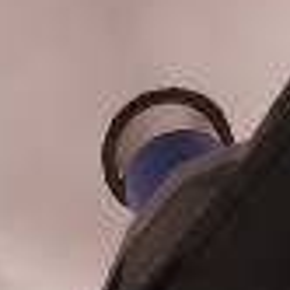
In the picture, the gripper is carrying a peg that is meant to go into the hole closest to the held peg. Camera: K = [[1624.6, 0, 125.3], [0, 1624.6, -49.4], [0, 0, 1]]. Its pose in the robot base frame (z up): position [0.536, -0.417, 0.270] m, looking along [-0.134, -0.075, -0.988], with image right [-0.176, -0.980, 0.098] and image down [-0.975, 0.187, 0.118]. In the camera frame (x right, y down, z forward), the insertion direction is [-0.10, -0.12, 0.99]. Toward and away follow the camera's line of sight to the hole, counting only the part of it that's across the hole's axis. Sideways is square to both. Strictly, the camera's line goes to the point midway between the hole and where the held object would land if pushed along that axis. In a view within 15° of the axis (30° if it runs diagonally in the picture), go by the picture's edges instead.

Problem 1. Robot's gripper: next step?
Swing the peg's tail end 4° to the near side, pivoting on its leading end. Shift the peg 4.5 mm to the far side. Then push it straight in.

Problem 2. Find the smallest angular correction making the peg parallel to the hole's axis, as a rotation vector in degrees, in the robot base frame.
[0, 4, 0]

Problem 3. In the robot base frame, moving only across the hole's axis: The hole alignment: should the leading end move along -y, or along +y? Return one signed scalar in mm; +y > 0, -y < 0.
-1.4

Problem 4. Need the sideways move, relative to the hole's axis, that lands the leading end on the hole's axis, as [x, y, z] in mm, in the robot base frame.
[-4.2, -1.4, 0.0]

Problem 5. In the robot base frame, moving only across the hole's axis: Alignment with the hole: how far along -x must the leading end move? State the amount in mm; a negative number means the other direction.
4.2

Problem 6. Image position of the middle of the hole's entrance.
[168, 155]

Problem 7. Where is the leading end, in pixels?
[181, 183]

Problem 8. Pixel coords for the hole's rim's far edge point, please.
[192, 201]

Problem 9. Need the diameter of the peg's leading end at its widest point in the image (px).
114 px

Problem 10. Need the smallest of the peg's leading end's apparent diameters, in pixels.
107 px

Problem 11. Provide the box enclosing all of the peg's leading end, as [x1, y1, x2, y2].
[125, 128, 237, 237]

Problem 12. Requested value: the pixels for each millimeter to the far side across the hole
6.0

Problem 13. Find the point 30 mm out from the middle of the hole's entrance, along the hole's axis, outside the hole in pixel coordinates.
[194, 206]

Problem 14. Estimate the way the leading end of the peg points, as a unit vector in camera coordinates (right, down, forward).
[-0.12, -0.18, 0.98]

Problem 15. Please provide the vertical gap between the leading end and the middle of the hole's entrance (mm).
31.8 mm

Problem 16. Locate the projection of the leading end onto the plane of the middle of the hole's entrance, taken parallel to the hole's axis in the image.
[155, 131]

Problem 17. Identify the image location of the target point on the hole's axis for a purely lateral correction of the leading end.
[196, 209]
